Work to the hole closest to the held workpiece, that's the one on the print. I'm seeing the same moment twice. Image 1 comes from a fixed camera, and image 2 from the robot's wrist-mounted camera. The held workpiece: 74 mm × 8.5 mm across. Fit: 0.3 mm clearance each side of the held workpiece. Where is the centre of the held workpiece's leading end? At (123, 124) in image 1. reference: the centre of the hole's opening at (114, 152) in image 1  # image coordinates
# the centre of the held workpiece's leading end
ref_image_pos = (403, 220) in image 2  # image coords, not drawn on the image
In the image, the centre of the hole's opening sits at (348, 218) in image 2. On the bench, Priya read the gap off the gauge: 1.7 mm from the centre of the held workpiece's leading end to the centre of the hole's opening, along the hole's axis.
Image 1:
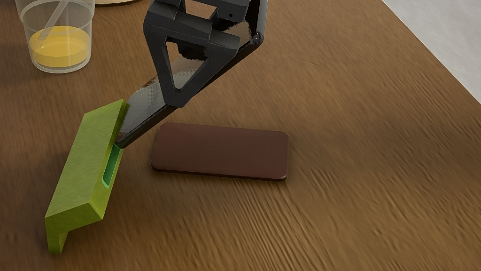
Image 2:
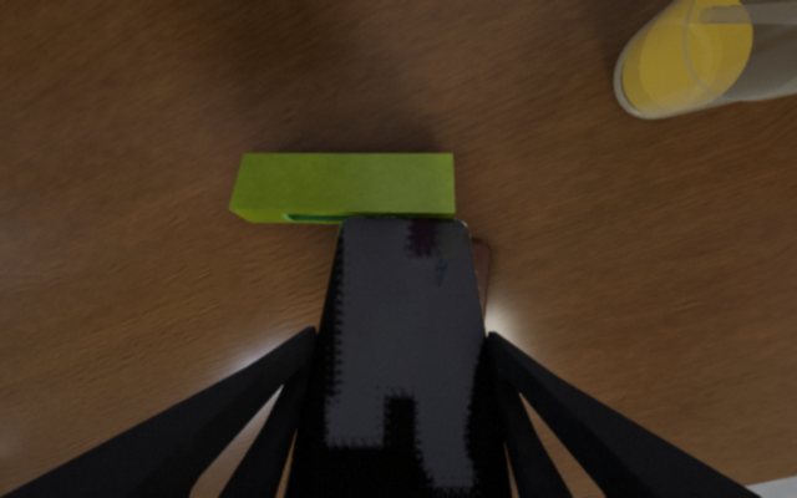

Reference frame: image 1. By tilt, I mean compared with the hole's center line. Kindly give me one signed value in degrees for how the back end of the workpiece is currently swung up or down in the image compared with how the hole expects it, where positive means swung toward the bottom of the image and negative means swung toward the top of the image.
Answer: -14°
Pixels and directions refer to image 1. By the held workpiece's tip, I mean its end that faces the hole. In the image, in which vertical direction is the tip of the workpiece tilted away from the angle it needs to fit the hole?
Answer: Down
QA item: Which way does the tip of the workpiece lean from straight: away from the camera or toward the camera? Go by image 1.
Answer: The tip leans 7° away from the camera.
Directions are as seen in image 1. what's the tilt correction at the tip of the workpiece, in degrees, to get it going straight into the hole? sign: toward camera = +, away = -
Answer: +7°
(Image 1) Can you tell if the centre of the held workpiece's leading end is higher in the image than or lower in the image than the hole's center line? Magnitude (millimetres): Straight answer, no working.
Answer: 19.2 mm higher
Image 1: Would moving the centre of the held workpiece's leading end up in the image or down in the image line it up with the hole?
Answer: Down
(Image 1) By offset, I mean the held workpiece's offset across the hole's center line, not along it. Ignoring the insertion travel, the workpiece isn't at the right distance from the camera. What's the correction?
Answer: Bring it closer to the camera.
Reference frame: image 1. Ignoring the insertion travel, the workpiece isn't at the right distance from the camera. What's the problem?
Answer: It's too far from the camera.
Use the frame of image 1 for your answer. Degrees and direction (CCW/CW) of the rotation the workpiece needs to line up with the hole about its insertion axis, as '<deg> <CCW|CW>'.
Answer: 2 CCW
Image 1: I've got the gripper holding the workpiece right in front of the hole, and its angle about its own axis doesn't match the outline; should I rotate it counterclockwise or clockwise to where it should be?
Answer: Rotate it 2° counterclockwise.
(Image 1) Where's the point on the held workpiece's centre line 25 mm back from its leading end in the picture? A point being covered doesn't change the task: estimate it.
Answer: (143, 108)
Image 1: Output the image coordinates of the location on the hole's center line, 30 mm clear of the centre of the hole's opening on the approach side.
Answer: (146, 140)
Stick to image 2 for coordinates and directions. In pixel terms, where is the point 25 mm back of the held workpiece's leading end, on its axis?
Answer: (403, 256)
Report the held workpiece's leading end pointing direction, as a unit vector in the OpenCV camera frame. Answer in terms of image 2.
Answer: [0.03, -0.84, 0.54]
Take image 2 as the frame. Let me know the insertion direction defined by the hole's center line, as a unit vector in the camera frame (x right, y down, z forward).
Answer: [0.04, -0.96, 0.29]
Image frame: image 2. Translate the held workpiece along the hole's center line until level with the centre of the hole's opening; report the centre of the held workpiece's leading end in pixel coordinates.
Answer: (404, 217)
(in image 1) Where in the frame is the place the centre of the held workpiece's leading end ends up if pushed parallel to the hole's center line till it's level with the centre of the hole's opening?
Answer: (121, 124)
